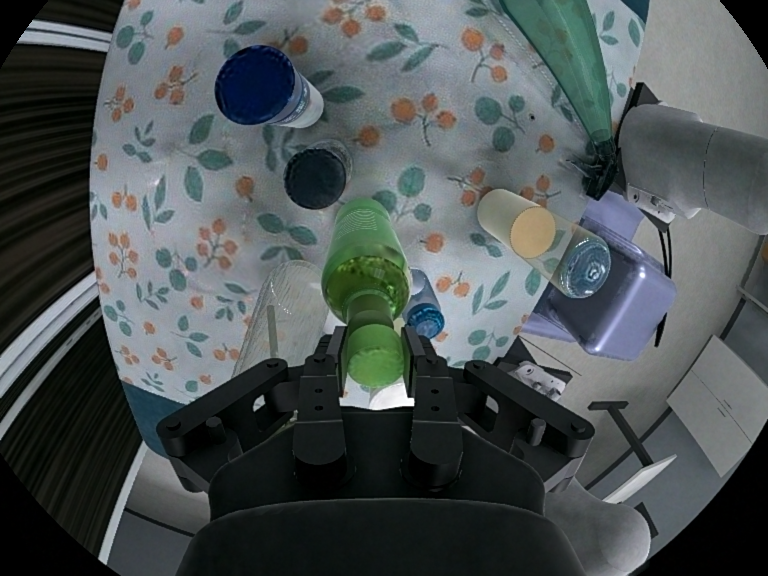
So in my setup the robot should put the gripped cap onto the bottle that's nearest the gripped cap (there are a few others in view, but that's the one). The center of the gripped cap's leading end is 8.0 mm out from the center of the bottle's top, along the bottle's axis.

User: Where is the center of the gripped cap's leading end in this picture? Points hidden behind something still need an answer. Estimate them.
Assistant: (374, 345)
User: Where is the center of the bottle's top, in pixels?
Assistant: (370, 330)
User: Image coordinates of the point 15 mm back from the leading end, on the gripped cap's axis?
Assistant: (375, 365)
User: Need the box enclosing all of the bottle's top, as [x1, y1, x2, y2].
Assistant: [346, 310, 394, 348]
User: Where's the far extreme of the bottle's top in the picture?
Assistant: (371, 348)
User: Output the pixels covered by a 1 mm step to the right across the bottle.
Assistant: 1.8
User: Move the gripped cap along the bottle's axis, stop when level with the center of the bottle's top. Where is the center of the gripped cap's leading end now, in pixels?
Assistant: (373, 336)
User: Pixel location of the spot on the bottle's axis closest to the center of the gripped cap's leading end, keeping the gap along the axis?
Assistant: (371, 339)
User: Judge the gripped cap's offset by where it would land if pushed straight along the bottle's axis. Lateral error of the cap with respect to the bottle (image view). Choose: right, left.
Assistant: Right
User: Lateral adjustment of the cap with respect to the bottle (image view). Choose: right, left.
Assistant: Left
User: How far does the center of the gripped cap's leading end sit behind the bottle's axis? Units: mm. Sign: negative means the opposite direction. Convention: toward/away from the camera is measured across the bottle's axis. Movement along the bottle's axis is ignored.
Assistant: +5
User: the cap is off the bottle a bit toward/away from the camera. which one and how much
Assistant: away, 5 mm
